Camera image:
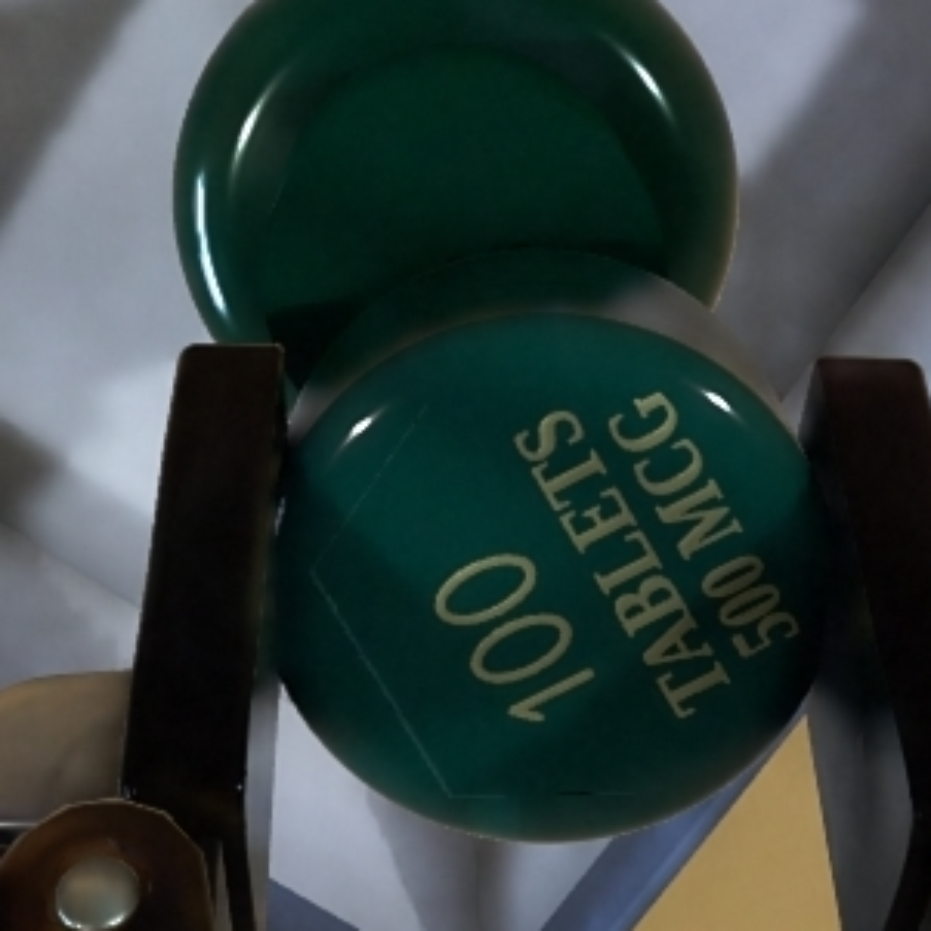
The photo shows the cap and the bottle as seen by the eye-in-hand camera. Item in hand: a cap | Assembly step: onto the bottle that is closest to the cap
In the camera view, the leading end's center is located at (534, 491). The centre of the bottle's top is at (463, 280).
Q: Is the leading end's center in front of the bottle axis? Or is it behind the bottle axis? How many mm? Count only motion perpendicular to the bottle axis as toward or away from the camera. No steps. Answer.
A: 17.0 mm behind
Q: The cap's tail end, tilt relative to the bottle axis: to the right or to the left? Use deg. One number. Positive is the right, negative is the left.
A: -1
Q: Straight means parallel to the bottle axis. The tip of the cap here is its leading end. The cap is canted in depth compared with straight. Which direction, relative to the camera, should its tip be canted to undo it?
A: Away from the camera
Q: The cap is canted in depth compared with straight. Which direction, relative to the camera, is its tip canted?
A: Toward the camera
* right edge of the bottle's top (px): (667, 250)
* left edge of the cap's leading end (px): (282, 523)
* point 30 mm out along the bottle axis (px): (477, 408)
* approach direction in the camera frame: [0.02, -0.19, 0.98]
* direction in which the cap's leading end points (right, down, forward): [0.04, -0.24, 0.97]
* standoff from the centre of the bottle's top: 1.3 mm
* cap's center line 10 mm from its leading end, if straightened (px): (543, 542)
